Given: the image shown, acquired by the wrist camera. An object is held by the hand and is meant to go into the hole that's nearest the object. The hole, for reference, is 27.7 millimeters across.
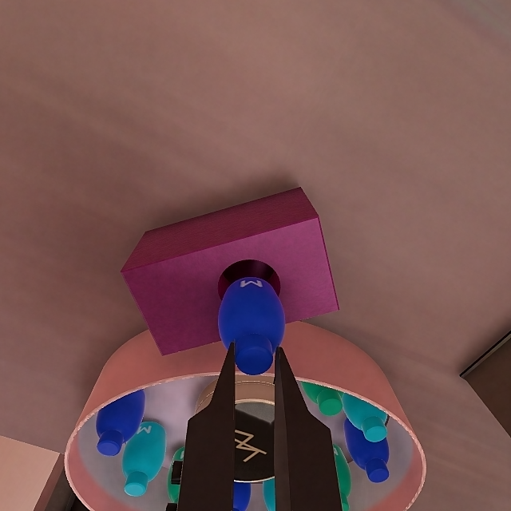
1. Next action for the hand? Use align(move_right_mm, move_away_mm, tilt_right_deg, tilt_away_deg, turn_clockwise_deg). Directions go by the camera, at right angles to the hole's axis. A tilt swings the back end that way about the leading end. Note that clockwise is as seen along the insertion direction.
align(-0.1, -4.8, 0, -1, 0)
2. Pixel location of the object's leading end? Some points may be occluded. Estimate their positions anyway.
(250, 298)
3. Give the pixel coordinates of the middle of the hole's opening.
(249, 288)
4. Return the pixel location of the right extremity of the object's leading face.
(276, 297)
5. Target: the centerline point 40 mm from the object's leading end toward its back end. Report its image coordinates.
(254, 359)
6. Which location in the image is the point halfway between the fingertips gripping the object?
(253, 344)
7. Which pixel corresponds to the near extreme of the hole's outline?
(247, 259)
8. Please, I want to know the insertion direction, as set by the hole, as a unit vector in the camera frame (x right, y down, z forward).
[-0.04, -0.42, 0.91]
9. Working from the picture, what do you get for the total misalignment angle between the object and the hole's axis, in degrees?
1°
